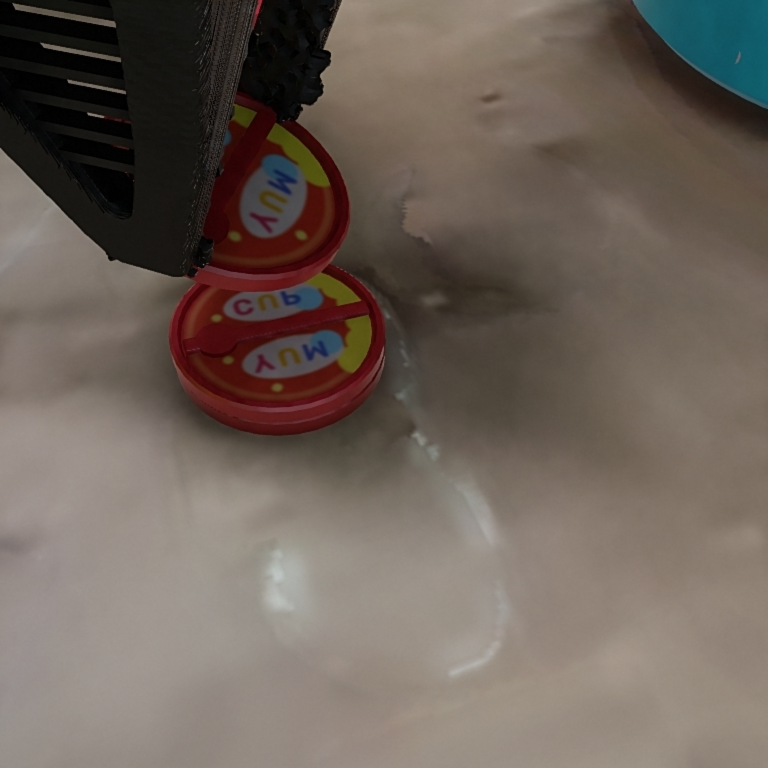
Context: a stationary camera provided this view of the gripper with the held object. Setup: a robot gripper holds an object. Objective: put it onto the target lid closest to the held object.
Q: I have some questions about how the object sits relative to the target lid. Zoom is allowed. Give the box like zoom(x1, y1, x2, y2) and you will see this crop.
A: zoom(90, 0, 560, 470)
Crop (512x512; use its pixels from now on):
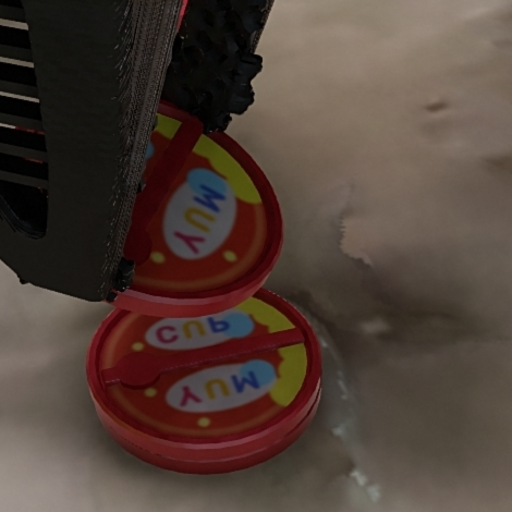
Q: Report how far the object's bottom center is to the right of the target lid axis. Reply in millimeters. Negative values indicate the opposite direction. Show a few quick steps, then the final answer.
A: Bottom at [148, 205], target lid at [205, 353]
Gap along the axis ≈ 34.9 mm
Pushed straight on, it lands at [164, 340]
Its miss has a component of 39.4 px to the left
Scale that way ≈ 4.72 px/mm
Offset = 39.4 / 4.72 = 8.3 mm
=> -8.3
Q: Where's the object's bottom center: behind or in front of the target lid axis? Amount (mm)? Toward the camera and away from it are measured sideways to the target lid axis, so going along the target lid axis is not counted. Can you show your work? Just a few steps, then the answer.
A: Bottom at [148, 205], target lid at [205, 353]
Gap along the axis ≈ 34.9 mm
Pushed straight on, it lands at [164, 340]
Its miss has a component of 15.9 px away from the viewer
Scale that way ≈ 3.36 px/mm
Offset = 15.9 / 3.36 = 4.7 mm
=> Behind, 4.7 mm
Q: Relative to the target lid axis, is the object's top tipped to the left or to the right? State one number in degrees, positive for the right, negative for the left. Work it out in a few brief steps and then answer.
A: Bottom at [148, 205]
10 mm back along its center line: [163, 165]
If it were straight, that would be at [143, 157]
The difference has a component of 19.3 px to the right
At about 5.91 px/mm, that's 19.3 / 5.91 = 3.3 mm
Its top leans asin(3.3 / 10) = 19° that way, so its bottom points to the left
=> 19
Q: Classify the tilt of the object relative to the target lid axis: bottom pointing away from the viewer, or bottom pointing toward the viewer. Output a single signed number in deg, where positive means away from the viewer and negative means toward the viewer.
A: 10
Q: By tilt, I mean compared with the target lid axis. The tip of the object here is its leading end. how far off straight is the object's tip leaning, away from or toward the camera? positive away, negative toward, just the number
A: +10°
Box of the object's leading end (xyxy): [1, 105, 276, 318]
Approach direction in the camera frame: [-0.07, 0.63, 0.78]
